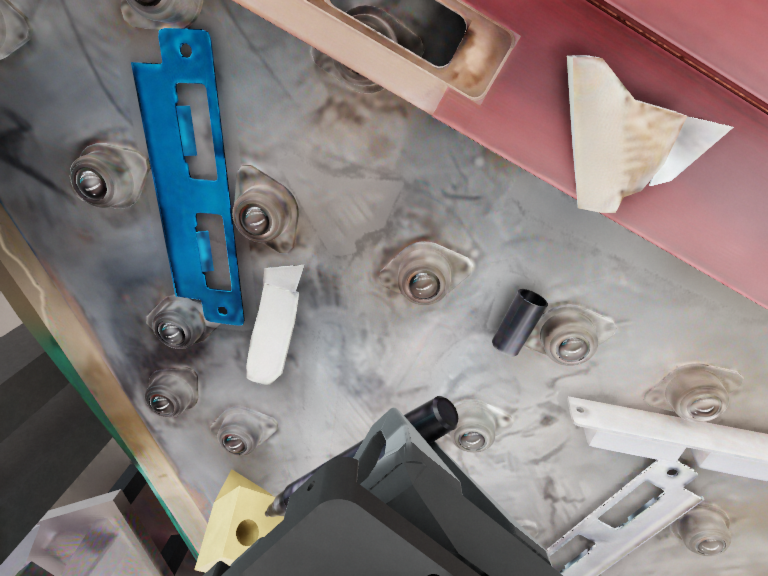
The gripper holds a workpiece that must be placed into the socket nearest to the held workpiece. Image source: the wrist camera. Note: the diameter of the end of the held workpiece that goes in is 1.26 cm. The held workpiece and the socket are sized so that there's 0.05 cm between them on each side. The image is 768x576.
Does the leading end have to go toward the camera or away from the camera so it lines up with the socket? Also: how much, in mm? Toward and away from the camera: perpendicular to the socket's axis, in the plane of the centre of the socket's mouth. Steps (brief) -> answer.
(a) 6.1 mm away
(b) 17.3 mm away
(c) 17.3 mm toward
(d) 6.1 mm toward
Leading end at (266, 514), socket at (247, 532)
Gap along the axis ≈ 14.2 mm
Pushed straight in, it lands at (254, 520)
Its miss has a component of 10.5 px away from the camera
Scale that way ≈ 1.73 px/mm
Offset = 10.5 / 1.73 = 6.1 mm
Final answer: d
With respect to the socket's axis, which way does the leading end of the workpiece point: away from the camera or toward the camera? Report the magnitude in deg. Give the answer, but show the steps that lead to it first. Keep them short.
If it were straight, the workpiece would be seen about 29° from end-on
It's seen about 32° from end-on
Its tail end leans 32 - 29 = 3° away from the camera, so its leading end points toward the camera
Final answer: Toward, 3°
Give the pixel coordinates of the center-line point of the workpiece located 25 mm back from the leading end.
(290, 500)
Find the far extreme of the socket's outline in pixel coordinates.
(258, 527)
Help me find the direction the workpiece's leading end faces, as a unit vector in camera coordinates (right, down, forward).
[-0.64, 0.54, 0.54]
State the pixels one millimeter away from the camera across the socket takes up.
1.8
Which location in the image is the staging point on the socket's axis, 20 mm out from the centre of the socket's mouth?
(264, 524)
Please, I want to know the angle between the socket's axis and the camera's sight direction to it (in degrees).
27°
